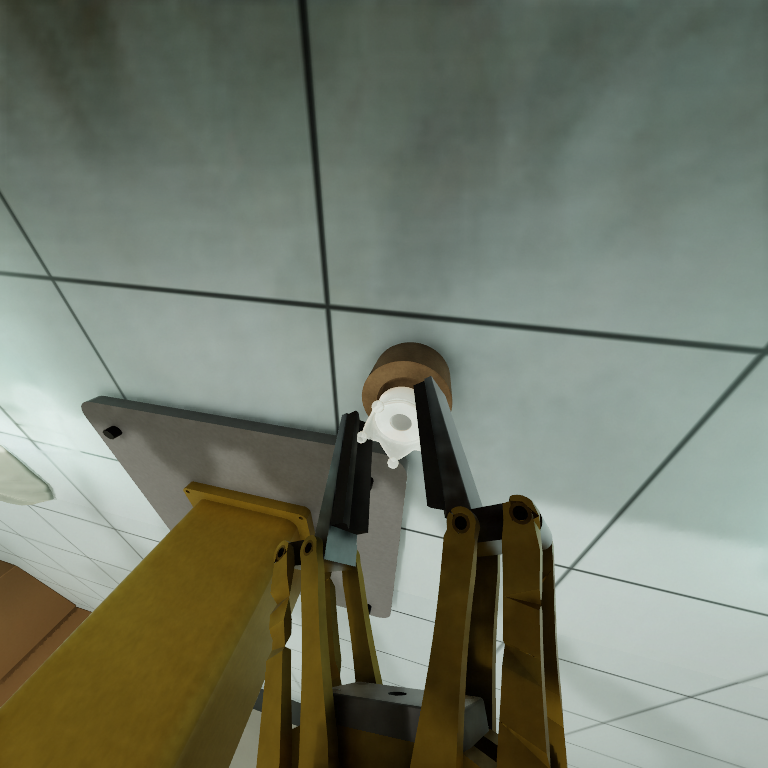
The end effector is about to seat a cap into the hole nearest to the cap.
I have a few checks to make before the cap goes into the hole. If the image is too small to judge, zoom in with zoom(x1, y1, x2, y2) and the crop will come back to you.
zoom(350, 330, 480, 460)
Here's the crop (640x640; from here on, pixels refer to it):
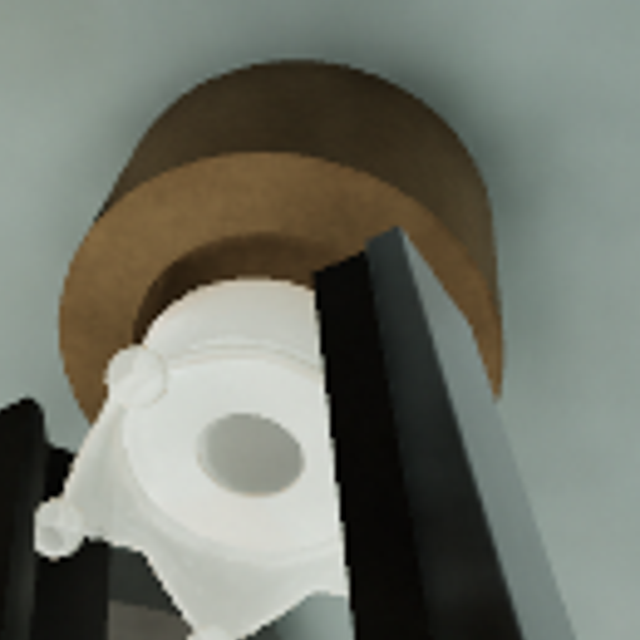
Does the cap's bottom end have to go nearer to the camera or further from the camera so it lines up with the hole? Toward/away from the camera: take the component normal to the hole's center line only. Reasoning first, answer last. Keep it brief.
Leading end at [264, 392], hole at [272, 360]
Gap along the axis ≈ 13.7 mm
Pushed straight in, it lands at [276, 342]
Its miss has a component of 18.2 px nearer to the camera
Scale that way ≈ 5.29 px/mm
Offset = 18.2 / 5.29 = 3.4 mm
Answer: Further
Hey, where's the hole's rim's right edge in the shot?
[414, 393]
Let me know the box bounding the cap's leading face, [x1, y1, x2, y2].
[137, 278, 398, 495]
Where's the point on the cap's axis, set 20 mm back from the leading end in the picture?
[243, 480]
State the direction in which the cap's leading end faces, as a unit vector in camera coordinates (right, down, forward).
[0.21, -0.48, 0.85]
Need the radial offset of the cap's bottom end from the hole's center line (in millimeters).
3.4 mm
